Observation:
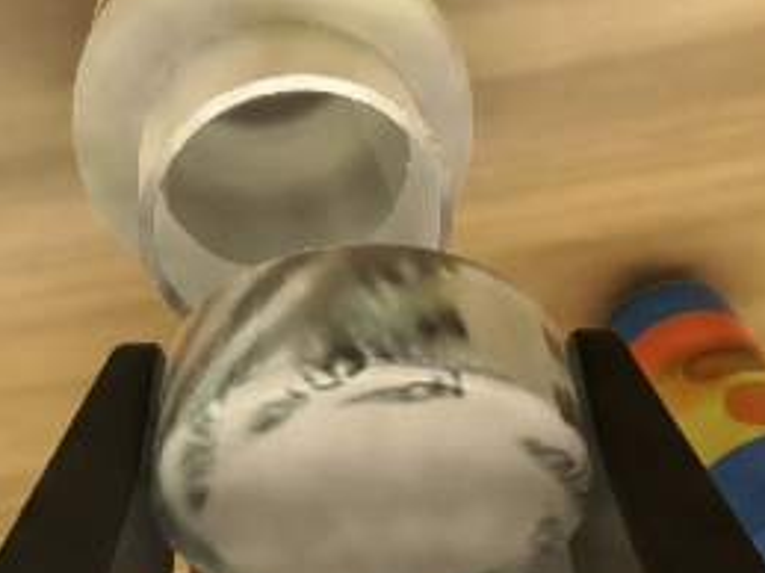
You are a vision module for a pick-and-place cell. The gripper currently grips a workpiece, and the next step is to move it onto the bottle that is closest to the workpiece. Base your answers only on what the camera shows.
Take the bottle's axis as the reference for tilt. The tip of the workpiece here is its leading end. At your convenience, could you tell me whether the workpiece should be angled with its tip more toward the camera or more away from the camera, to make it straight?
Away

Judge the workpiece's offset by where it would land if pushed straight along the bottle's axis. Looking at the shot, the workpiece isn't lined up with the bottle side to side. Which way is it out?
Right

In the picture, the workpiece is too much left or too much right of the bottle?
Too much right

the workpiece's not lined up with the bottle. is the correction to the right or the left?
to the left

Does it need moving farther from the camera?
No.

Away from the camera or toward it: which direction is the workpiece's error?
Away from the camera.

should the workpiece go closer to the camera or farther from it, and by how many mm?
closer to the camera, 14.2 mm

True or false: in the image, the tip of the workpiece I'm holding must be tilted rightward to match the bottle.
False

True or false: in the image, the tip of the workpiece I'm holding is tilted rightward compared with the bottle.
True
